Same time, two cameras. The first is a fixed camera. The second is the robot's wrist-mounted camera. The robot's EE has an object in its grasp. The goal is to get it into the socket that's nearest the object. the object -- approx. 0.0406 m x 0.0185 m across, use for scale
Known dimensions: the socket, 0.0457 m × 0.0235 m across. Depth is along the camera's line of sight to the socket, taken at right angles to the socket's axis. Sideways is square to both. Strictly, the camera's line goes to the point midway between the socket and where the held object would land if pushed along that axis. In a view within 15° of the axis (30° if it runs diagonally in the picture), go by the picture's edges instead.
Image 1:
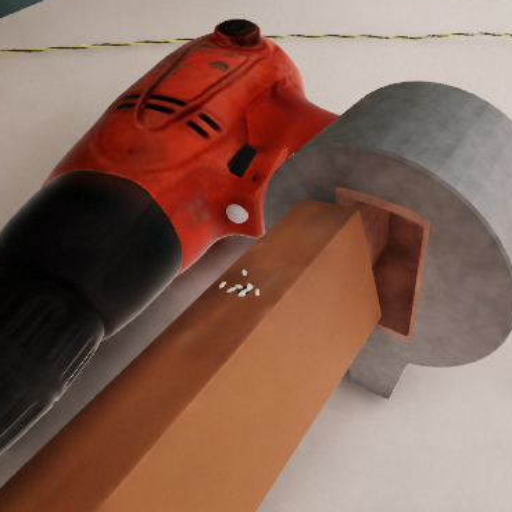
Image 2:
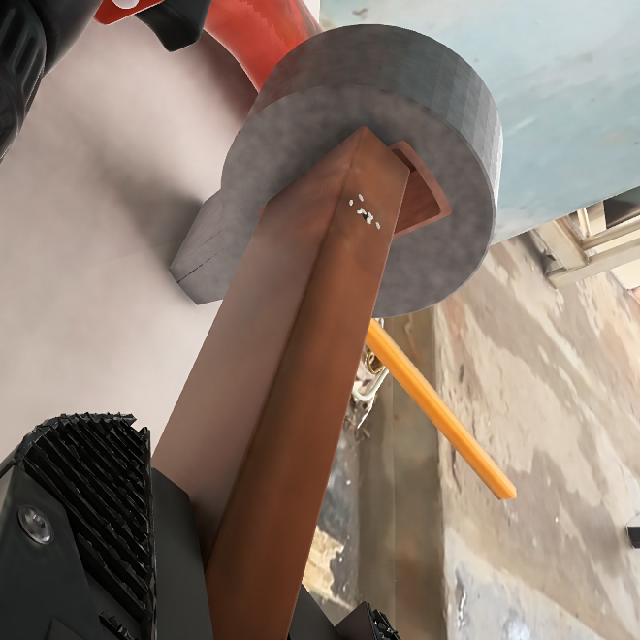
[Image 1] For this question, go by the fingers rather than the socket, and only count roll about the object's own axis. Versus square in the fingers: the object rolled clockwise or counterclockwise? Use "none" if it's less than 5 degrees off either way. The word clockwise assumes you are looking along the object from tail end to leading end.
none
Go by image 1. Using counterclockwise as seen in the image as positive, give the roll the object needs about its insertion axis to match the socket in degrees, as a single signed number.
-12
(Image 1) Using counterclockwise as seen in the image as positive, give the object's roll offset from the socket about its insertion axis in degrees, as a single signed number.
12
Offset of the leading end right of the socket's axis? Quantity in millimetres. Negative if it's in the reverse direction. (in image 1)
-9
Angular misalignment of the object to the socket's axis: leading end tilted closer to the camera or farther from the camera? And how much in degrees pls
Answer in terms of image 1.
1 degree closer
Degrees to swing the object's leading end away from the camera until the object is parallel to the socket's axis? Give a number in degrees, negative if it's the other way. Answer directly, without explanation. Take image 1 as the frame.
1
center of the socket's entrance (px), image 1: [377, 271]
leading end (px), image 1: [343, 261]
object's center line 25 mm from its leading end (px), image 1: [291, 325]
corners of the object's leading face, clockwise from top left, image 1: [299, 197], [359, 208], [382, 318], [330, 303]
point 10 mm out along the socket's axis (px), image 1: [359, 295]
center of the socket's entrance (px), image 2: [353, 211]
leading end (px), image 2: [336, 187]
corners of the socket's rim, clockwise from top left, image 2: [266, 210], [400, 145], [445, 211], [310, 269]
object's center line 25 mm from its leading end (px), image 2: [317, 239]
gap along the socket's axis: 2 mm
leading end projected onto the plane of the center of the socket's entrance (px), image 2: [337, 183]
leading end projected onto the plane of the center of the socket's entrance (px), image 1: [346, 257]
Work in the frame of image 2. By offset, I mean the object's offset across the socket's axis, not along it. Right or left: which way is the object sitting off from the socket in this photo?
left
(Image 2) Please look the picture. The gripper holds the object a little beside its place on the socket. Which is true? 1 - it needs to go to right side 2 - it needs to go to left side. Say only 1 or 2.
1
